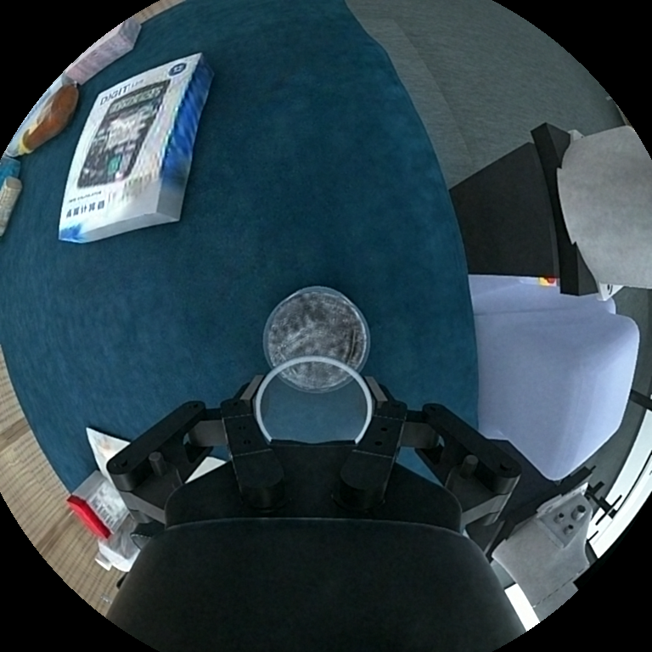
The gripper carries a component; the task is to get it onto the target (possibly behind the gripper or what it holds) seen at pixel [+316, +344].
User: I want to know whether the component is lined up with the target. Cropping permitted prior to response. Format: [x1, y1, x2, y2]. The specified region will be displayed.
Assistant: [160, 250, 460, 550]
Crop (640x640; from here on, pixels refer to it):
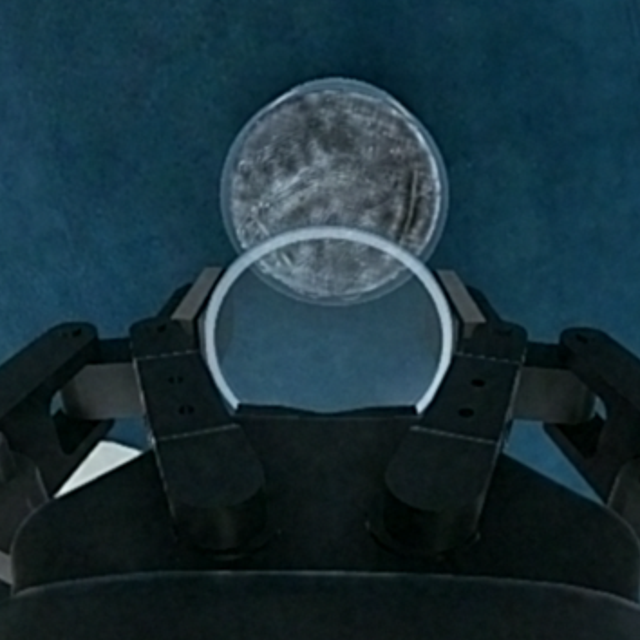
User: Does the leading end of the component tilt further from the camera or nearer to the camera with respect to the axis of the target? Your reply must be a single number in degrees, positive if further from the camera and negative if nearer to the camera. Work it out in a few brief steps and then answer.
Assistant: If it were straight, the component would be seen about 30° from end-on
It's seen about 25° from end-on
Its rear end leans 30 - 25 = 5° nearer to the camera, so its leading end points further from the camera
Answer: 5
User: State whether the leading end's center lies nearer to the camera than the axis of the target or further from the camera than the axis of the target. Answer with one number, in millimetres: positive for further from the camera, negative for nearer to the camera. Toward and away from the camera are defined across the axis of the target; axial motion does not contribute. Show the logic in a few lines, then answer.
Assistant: Leading end at [328, 336], target at [333, 201]
Gap along the axis ≈ 11.4 mm
Pushed straight on, it lands at [329, 315]
Its miss has a component of 113.8 px further from the camera
Scale that way ≈ 3.61 px/mm
Offset = 113.8 / 3.61 = 31.5 mm
Answer: 31.5
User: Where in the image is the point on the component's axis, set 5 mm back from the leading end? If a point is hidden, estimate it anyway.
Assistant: [328, 345]
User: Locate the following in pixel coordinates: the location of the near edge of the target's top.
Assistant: [341, 84]
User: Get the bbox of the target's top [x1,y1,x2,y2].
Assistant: [220, 85, 448, 306]
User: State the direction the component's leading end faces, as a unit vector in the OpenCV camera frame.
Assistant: [-0.03, -0.11, 0.99]
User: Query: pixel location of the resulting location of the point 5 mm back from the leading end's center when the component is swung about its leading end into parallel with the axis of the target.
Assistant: [328, 346]
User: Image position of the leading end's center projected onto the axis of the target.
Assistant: [332, 215]
